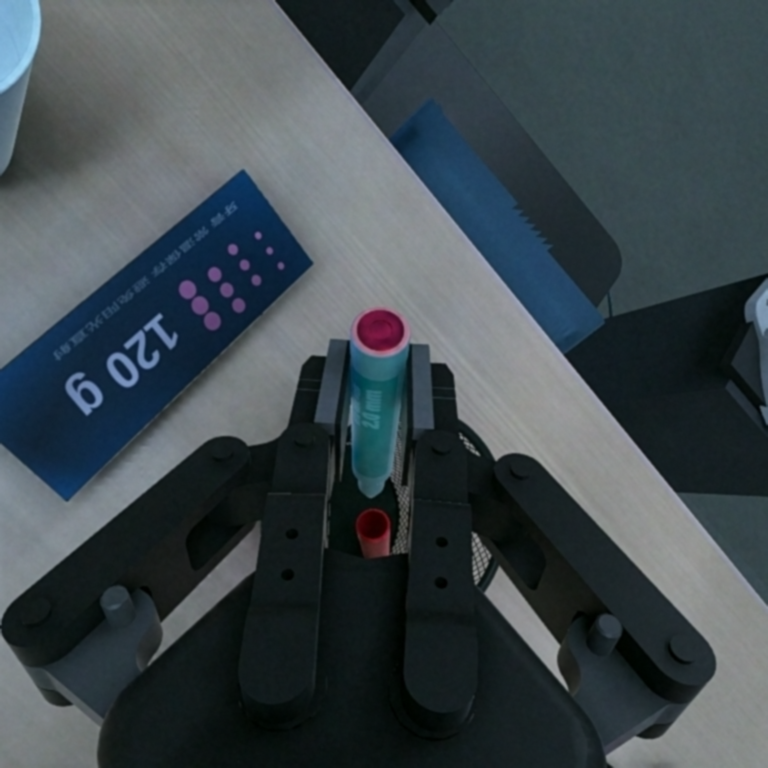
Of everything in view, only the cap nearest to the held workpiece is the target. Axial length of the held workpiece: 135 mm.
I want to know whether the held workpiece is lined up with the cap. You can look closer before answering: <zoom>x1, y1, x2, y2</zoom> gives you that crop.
<zoom>320, 440, 430, 550</zoom>
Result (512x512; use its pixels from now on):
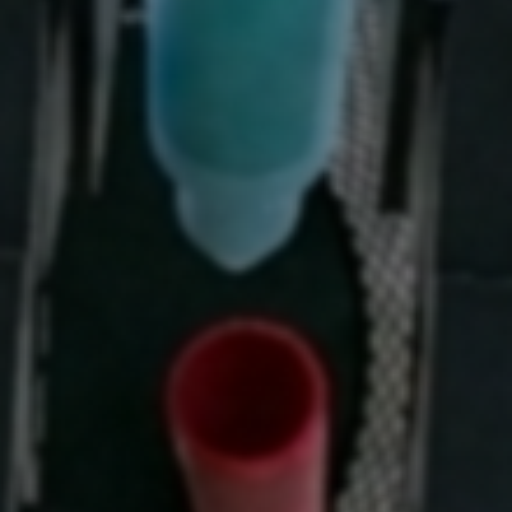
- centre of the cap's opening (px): (246, 394)
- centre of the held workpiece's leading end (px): (235, 255)
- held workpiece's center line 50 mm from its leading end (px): (247, 56)
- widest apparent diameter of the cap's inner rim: 133 px
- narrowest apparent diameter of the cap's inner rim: 126 px
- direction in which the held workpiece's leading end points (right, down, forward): [-0.04, 0.48, 0.88]
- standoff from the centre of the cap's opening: 31.1 mm
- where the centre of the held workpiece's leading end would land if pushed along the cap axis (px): (249, 372)
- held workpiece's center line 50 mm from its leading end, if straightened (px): (206, 14)

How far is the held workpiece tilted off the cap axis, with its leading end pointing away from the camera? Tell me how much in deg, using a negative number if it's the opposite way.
5

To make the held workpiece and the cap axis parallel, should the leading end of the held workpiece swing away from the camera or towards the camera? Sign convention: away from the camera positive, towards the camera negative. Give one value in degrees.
-5

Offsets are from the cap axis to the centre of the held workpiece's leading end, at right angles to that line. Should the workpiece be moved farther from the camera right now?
No

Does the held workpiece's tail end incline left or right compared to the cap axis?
right
